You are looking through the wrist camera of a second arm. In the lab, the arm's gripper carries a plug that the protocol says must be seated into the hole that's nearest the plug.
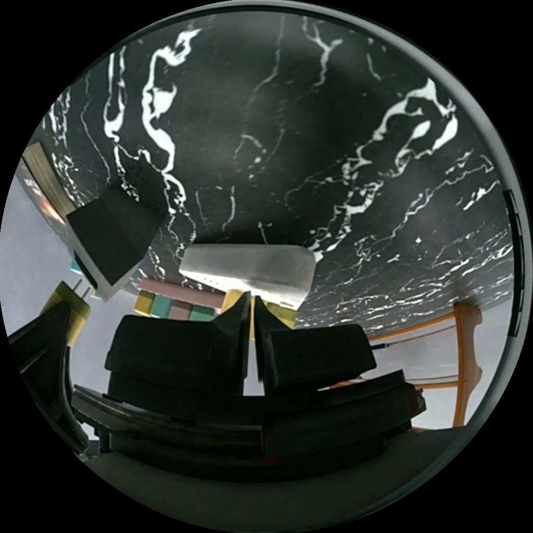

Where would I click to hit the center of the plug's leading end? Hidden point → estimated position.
[86, 283]

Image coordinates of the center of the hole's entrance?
[85, 270]

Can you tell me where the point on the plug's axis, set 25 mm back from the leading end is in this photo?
[72, 302]

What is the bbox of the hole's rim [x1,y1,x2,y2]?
[73, 247, 98, 291]

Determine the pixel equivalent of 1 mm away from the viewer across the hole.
0.2

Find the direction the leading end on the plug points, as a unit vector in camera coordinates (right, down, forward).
[0.19, -0.69, 0.69]

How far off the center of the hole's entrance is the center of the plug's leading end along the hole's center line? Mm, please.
4.3 mm

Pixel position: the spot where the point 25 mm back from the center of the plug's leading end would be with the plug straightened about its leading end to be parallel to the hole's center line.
[69, 299]

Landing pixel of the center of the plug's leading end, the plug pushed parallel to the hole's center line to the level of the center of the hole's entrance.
[88, 280]

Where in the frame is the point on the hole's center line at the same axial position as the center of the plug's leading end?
[81, 273]

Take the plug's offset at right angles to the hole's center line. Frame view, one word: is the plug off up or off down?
down

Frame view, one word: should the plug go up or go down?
up

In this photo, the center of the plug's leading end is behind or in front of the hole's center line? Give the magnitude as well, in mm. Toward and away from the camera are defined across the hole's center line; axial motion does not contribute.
Can't tell exactly from this view: probably between 8.0 mm behind and 29.0 mm behind. A closer look or another angle would help.

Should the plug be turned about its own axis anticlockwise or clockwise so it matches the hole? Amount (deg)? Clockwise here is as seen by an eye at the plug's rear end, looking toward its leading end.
Clockwise, 6°

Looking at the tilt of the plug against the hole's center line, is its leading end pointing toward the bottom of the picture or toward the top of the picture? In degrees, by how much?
Up, 10°
